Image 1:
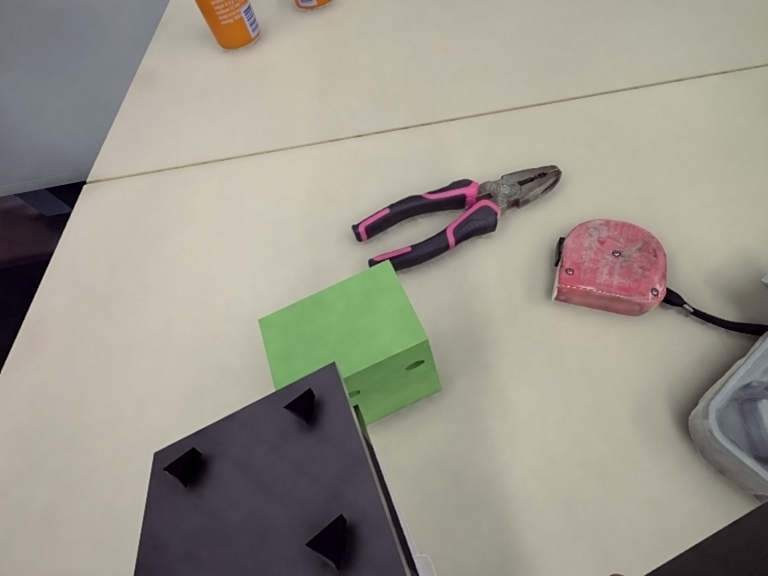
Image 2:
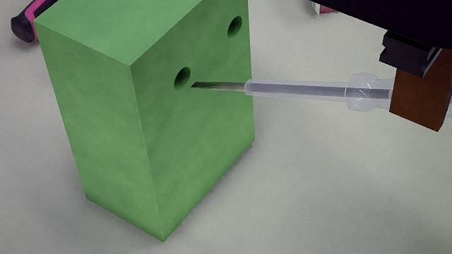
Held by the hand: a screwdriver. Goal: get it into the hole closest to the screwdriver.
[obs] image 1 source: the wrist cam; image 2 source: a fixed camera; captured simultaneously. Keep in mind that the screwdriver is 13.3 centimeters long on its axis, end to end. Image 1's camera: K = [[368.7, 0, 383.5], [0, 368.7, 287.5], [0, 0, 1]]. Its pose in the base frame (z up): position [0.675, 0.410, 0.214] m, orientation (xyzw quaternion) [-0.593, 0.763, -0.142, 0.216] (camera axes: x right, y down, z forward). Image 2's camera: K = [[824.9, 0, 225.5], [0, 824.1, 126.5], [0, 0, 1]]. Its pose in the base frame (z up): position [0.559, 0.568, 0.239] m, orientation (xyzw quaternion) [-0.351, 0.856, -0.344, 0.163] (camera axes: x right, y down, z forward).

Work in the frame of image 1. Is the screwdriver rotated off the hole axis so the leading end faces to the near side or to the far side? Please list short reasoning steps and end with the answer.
If it were straight, the screwdriver would be seen about 75° from end-on
It's seen about 53° from end-on
Its back end leans 75 - 53 = 22° to the near side, so its leading end points to the far side
Answer: far side
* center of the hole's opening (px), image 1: (351, 395)
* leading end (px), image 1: (354, 405)
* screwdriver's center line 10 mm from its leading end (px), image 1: (361, 425)
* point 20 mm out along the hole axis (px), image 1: (367, 441)
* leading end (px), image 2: (193, 84)
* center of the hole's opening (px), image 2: (182, 78)
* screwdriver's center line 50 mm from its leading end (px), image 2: (323, 90)
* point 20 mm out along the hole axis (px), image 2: (232, 101)
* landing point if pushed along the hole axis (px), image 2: (182, 79)
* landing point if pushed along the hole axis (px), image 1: (350, 395)
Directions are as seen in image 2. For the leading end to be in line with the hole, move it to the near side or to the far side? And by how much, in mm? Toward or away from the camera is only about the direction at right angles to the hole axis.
far side, 0.1 mm
